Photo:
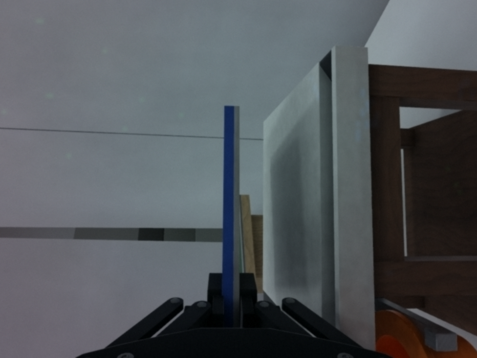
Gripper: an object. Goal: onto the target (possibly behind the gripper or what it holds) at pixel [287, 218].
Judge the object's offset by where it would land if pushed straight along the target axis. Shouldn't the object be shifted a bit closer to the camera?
No
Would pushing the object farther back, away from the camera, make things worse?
No
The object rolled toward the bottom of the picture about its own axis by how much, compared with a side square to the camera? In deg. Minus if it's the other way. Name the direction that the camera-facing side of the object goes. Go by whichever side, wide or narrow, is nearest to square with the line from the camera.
-6
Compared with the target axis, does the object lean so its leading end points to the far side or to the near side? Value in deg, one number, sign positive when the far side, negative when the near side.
-6
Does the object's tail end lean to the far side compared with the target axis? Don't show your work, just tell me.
yes
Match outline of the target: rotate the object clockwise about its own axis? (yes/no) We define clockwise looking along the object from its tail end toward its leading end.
yes
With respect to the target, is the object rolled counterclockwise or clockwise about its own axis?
counterclockwise
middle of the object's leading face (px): (235, 229)
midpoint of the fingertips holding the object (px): (230, 287)
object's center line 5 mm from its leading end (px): (226, 229)
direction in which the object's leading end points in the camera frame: [1.00, 0.01, 0.03]
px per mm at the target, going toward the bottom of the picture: 1.7
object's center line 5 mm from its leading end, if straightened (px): (226, 229)
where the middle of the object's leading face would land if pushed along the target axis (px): (290, 229)
